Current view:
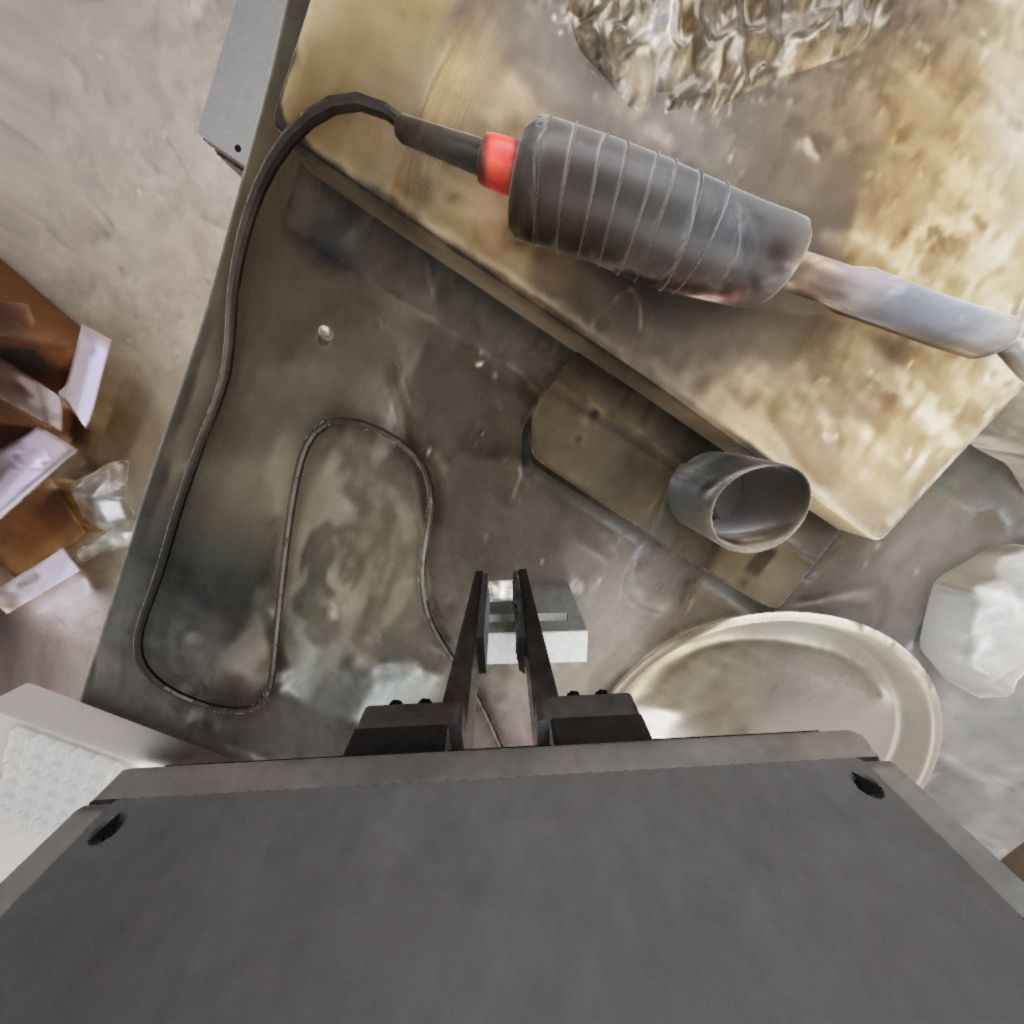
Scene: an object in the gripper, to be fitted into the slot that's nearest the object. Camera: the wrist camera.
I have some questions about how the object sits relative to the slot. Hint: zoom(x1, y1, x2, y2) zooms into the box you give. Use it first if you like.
zoom(460, 550, 560, 650)
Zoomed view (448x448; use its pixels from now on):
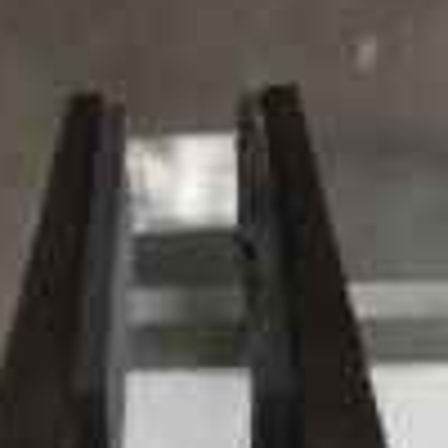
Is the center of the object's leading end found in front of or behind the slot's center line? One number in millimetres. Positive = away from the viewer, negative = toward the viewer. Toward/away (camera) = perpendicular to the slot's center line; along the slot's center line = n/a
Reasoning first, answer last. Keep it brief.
Leading end at (188, 218), slot at (176, 305)
Gap along the axis ≈ 14.0 mm
Pushed straight in, it lands at (191, 319)
Its miss has a component of 15.5 px toward the viewer
Scale that way ≈ 4.6 px/mm
Offset = 15.5 / 4.6 = 3.4 mm
Answer: -3.4
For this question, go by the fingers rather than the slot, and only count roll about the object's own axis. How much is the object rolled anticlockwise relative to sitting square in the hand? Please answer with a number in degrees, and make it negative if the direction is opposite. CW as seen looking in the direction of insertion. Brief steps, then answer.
Across its leading end, its midline runs from (123, 221) to (252, 216)
Square in the fingers, that would run from (123, 221) to (252, 216)
So it's rolled about 0°
Answer: 0
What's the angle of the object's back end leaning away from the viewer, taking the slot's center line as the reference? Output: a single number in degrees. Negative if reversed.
-22
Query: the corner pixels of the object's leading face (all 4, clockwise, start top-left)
(124, 206), (251, 200), (253, 231), (123, 237)
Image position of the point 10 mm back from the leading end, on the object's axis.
(185, 164)
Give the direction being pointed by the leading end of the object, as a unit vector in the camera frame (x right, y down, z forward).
[0.02, 0.81, 0.59]
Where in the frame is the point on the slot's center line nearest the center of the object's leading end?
(173, 205)
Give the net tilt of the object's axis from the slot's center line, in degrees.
22°
